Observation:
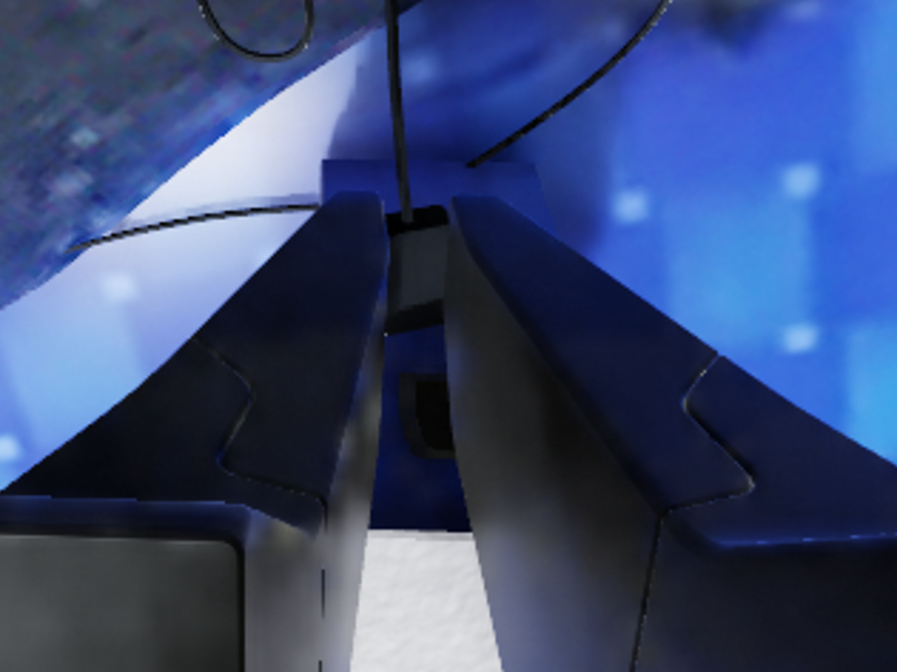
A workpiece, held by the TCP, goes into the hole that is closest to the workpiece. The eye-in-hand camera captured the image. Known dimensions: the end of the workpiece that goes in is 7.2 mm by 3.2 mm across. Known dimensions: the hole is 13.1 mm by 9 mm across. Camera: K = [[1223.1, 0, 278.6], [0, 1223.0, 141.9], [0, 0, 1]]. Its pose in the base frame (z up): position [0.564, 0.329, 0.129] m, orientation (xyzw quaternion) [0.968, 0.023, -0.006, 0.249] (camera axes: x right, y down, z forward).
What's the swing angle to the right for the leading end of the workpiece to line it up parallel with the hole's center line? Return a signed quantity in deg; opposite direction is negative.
0
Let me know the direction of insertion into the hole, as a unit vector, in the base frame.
[0.03, -1.00, 0.00]
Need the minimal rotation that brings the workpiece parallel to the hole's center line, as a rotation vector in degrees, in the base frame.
[1, 0, 0]
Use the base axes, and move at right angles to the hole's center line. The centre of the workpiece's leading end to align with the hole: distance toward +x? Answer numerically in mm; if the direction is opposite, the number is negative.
+6.8
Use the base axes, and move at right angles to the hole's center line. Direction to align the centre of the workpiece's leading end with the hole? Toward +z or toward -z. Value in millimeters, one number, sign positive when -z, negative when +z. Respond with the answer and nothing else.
-6.2
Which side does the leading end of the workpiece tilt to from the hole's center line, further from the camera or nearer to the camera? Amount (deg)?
1 degree nearer
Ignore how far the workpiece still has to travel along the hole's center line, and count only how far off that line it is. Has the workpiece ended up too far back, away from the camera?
Yes
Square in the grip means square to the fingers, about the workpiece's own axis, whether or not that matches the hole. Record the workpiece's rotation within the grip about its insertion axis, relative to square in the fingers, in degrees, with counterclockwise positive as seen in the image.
+22°
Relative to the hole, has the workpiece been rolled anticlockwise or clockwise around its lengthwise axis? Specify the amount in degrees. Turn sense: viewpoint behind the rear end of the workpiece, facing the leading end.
21 degrees anticlockwise
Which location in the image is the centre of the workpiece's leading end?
(410, 322)
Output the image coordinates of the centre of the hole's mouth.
(490, 416)
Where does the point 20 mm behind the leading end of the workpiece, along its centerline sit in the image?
(424, 125)
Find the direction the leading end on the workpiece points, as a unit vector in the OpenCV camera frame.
[-0.01, 0.88, 0.47]
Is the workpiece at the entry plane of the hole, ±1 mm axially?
No
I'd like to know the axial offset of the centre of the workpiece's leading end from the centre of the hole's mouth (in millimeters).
5.3
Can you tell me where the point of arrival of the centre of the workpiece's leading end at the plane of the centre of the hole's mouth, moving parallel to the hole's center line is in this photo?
(407, 368)
